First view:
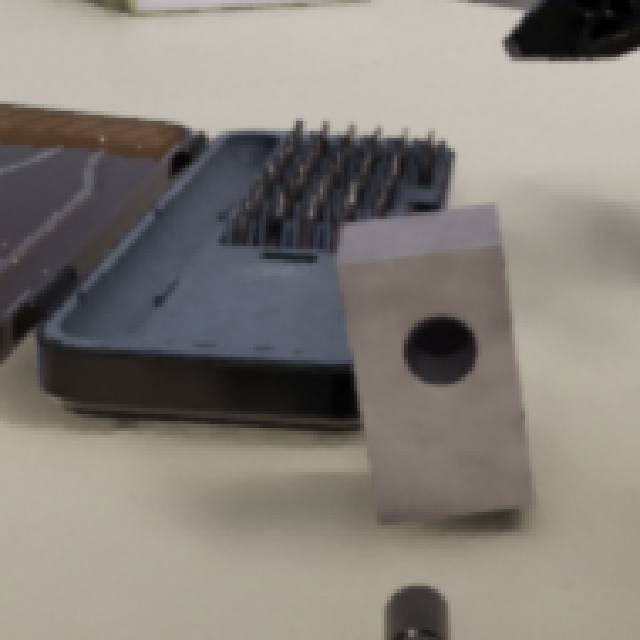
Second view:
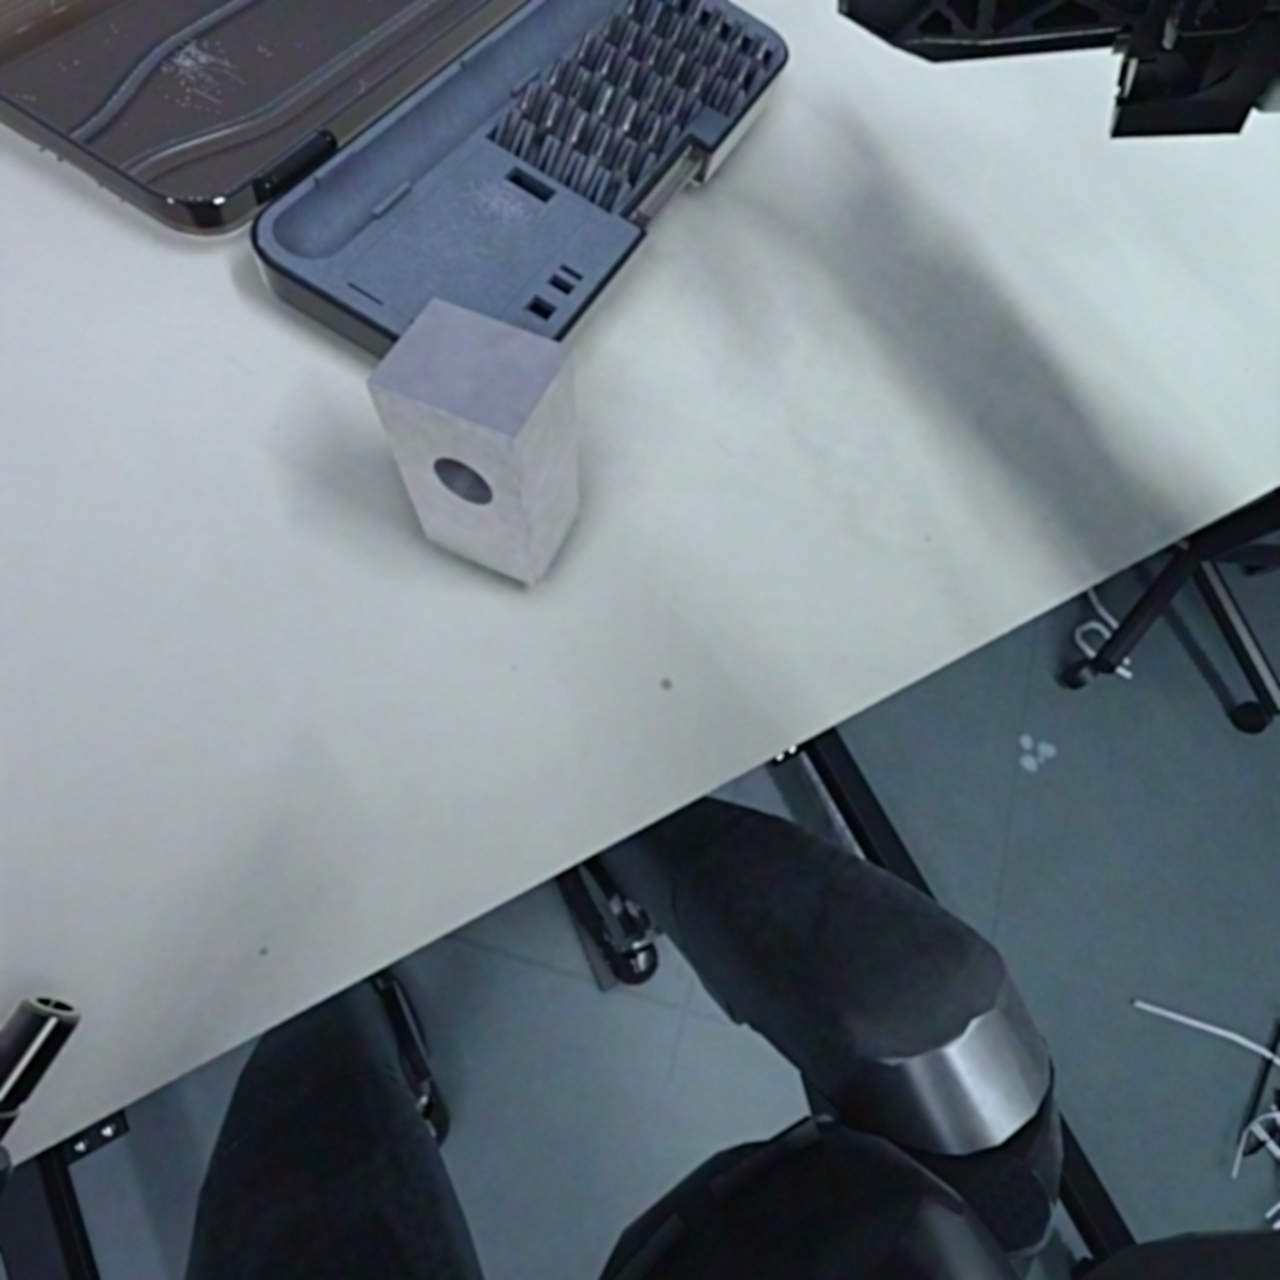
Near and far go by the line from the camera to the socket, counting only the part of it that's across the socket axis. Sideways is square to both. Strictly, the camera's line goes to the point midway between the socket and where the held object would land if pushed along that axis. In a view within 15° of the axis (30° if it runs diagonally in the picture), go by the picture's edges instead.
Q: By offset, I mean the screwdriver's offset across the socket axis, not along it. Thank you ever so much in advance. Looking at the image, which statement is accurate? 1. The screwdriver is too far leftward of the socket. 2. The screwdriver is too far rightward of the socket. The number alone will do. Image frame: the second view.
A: 1
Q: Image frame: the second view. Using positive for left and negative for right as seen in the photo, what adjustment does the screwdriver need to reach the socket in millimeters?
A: -6.3 mm
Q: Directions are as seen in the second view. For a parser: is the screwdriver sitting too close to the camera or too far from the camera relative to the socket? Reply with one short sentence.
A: It is too close to the camera.
